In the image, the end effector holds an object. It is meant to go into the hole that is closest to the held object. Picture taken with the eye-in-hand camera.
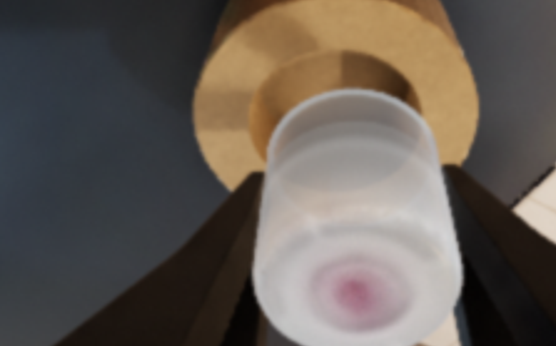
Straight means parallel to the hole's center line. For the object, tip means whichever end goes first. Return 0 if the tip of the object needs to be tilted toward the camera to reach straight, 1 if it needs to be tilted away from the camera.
0
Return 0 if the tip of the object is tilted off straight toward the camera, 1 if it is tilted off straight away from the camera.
1
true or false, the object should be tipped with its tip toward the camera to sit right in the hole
true
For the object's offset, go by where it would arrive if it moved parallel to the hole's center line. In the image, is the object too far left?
No
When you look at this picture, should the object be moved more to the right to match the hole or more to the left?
left
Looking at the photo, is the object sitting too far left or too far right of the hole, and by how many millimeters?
Too far right, 3.2 mm
